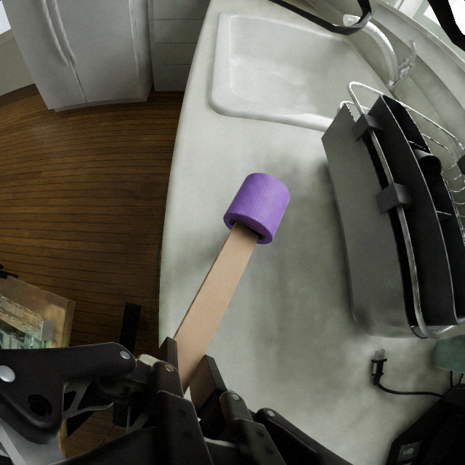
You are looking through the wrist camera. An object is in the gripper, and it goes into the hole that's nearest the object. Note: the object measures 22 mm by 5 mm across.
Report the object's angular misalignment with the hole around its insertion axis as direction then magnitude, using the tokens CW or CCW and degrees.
CW 14
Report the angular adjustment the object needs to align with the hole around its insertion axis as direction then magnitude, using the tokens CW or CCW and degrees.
CCW 14
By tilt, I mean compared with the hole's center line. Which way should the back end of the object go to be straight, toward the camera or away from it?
Away from the camera, by 12°.
